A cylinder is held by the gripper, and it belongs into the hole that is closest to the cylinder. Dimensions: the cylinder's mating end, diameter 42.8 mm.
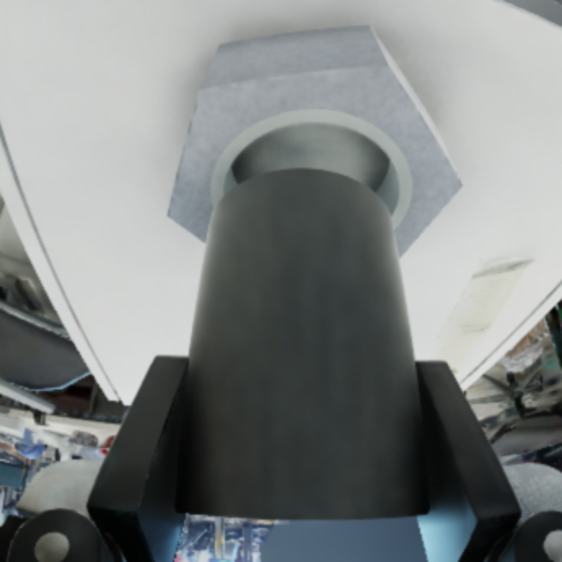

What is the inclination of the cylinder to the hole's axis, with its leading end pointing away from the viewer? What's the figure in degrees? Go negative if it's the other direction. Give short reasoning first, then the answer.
Leading end at (301, 233)
50 mm back along its center line: (302, 454)
If it were straight, that would be at (304, 448)
The difference has a component of 6.8 px away from the viewer
At about 1.44 px/mm, that's 6.8 / 1.44 = 4.7 mm
Its tail end leans asin(4.7 / 50) = 5° that way, so its leading end points toward the viewer
=> -5
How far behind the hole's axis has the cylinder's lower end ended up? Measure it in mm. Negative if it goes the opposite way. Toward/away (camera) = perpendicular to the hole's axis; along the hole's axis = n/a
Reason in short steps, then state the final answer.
Leading end at (301, 233), hole at (311, 198)
Gap along the axis ≈ 11.3 mm
Pushed straight in, it lands at (300, 201)
Its miss has a component of 2.5 px away from the viewer
Scale that way ≈ 2.99 px/mm
Offset = 2.5 / 2.99 = 0.8 mm
=> 0.8
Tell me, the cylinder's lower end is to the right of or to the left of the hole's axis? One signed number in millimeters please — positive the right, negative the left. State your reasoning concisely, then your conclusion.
Leading end at (301, 233), hole at (311, 198)
Gap along the axis ≈ 11.3 mm
Pushed straight in, it lands at (300, 201)
Its miss has a component of 11.3 px to the left
Scale that way ≈ 4.0 px/mm
Offset = 11.3 / 4.0 = 2.8 mm
=> -2.8
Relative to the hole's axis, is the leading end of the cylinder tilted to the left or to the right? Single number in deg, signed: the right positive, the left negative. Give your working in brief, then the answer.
Leading end at (301, 233)
50 mm back along its center line: (302, 454)
If it were straight, that would be at (304, 448)
The difference has a component of 2.9 px to the left
At about 5.74 px/mm, that's 2.9 / 5.74 = 0.5 mm
Its tail end leans asin(0.5 / 50) = 1° that way, so its leading end points to the right
=> 1
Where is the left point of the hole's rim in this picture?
(224, 202)
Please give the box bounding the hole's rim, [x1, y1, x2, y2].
[223, 122, 399, 256]
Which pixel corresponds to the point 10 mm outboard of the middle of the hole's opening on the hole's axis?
(313, 226)
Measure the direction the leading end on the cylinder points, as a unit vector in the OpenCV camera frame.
[-0.01, -0.87, 0.50]
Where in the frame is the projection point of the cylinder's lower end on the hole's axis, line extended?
(313, 230)
